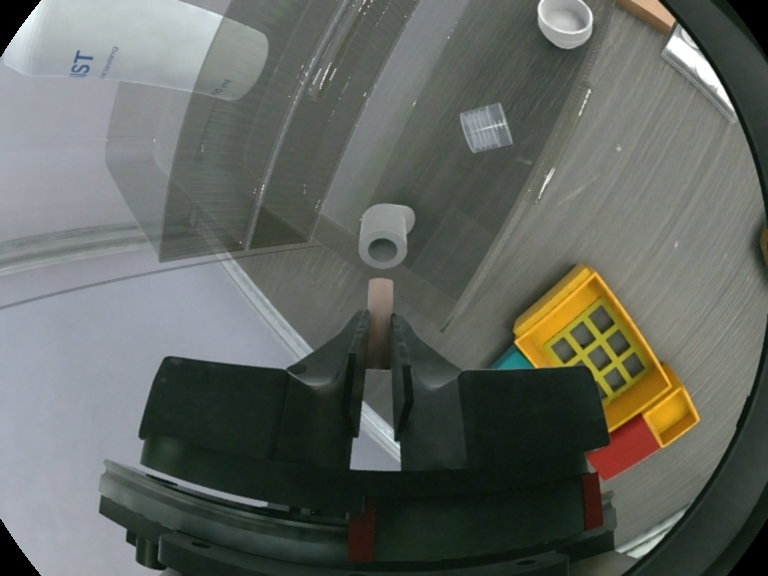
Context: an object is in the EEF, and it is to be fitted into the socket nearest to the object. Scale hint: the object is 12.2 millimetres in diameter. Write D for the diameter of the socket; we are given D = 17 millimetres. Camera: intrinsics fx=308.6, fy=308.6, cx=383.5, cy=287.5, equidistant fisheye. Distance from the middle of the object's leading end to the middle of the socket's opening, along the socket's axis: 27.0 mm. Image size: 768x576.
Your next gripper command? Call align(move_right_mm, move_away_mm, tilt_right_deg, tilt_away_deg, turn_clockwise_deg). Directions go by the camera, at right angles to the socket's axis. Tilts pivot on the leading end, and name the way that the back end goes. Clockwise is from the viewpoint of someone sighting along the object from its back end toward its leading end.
align(0.4, 0.3, 1, -30, 0)
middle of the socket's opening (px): [382, 250]
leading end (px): [381, 281]
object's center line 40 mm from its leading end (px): [378, 361]
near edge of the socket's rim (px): [383, 238]
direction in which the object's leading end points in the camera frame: [0.03, -0.96, 0.28]
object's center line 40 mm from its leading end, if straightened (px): [379, 346]
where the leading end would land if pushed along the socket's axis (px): [381, 249]
